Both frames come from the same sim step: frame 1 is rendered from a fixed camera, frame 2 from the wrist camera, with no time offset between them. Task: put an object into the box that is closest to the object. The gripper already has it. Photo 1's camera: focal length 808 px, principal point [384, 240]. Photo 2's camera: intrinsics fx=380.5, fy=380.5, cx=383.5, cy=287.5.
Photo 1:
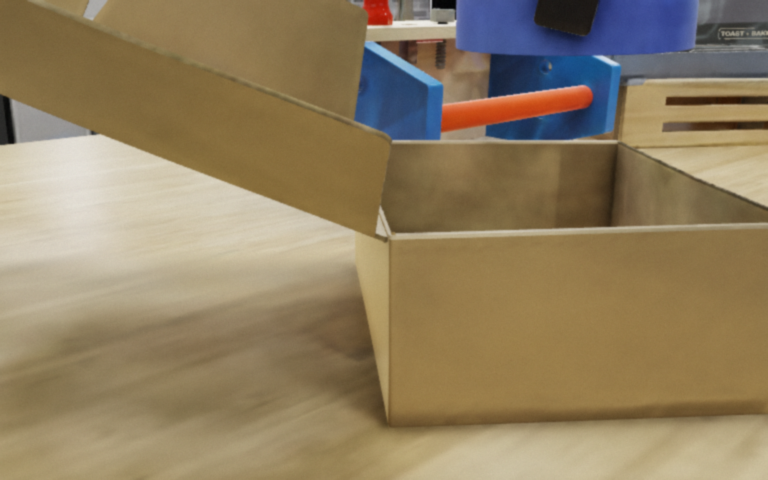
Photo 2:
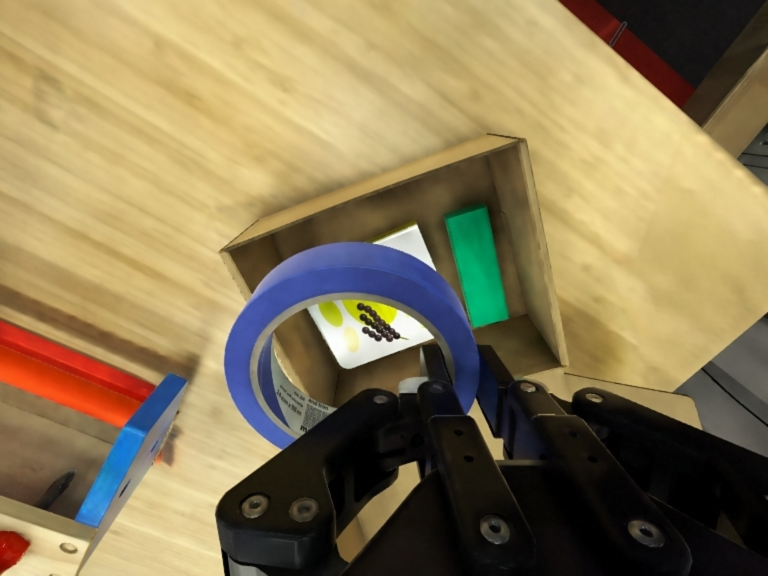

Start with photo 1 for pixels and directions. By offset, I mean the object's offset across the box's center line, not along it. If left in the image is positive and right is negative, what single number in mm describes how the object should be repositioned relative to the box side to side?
+15 mm
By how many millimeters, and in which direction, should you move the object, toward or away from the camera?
26 mm toward the camera
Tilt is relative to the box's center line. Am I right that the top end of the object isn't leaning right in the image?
Yes
